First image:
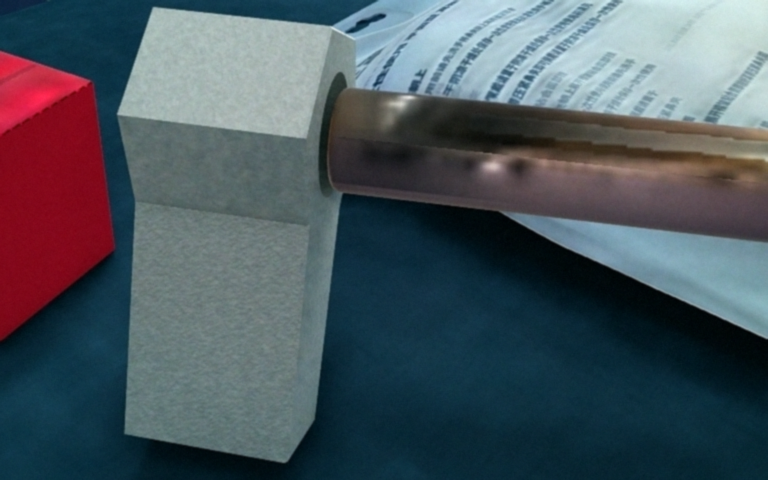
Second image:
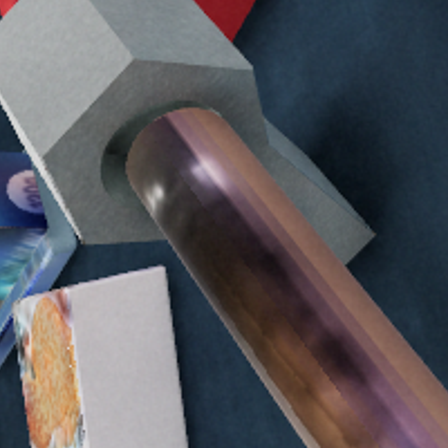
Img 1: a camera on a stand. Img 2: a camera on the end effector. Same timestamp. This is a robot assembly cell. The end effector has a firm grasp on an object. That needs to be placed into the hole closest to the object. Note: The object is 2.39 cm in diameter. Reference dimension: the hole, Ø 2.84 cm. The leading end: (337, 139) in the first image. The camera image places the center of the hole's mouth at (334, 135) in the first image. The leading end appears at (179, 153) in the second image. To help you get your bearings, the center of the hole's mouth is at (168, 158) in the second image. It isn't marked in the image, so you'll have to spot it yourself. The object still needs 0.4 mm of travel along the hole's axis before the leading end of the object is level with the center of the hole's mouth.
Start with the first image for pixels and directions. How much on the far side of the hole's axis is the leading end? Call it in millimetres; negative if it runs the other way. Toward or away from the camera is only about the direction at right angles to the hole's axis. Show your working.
The first image: leading end at (337, 139), hole at (334, 135)
The second image: leading end at (179, 153), hole at (168, 158)
Let g be the gap along the axis, d the offset away from the first image's camera, and s the offset downward in the first image
s ≈ 0.7 mm
In the first image it looks 0.9 mm out along the axis: 0.98 g + 0.21 d = 0.9
In the second image it looks 2.5 mm across the axis (right is positive): 0.97 d + 0.24 s = 2.5
Solving: g = 0.4 mm, d = 2.4 mm
Final answer: +2.4
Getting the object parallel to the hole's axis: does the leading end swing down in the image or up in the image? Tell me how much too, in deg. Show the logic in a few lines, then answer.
Leading end at (337, 139)
50 mm back along its center line: (558, 163)
If it were straight, that would be at (558, 167)
The difference has a component of 3.6 px up in the image
At about 4.56 px/mm, that's 3.6 / 4.56 = 0.8 mm
Its tail end leans asin(0.8 / 50) = 1° that way, so its leading end points down in the image
Final answer: up, 1 degree
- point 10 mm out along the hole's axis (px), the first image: (377, 141)
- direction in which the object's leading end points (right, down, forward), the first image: [-0.98, -0.12, 0.13]
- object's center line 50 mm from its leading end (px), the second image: (295, 309)
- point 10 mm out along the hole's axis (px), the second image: (189, 186)
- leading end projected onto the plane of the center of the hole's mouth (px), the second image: (178, 152)
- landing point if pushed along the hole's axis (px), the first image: (336, 139)
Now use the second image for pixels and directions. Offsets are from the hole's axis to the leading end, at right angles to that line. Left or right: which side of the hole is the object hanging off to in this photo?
right
